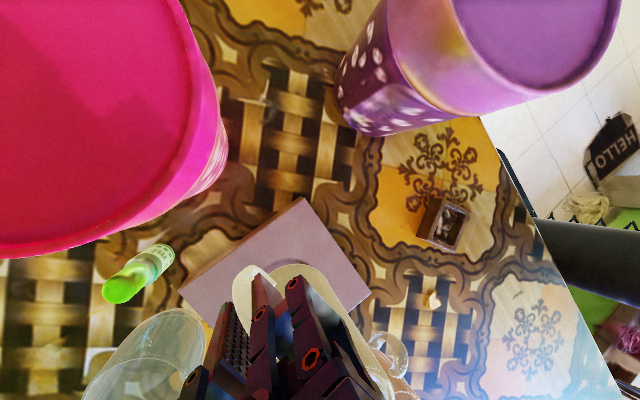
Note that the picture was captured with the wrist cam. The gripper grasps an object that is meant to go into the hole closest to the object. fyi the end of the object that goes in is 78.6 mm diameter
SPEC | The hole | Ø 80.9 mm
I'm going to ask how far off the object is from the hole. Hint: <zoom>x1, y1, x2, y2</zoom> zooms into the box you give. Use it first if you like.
<zoom>220, 230, 370, 380</zoom>
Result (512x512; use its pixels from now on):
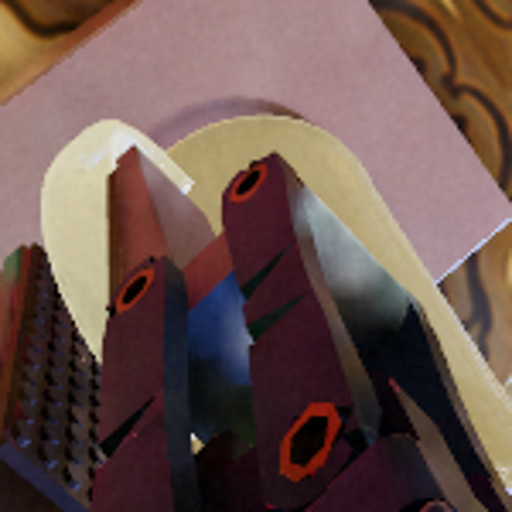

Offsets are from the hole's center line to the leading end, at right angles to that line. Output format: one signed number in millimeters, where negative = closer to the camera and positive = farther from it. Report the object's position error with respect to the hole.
-6

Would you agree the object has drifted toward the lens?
Yes

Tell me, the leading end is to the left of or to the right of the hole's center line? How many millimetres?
4 mm right

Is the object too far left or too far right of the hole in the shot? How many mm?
Right, 4 mm

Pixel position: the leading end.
(250,245)

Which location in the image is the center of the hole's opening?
(228,217)

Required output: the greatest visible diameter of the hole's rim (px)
257

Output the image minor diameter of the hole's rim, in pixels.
229

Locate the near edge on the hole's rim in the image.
(193,104)

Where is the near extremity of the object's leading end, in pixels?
(213,123)

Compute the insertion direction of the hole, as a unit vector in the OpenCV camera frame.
[-0.25, -0.07, 0.96]

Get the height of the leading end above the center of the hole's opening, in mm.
34

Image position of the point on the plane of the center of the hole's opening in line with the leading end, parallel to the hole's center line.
(235,198)
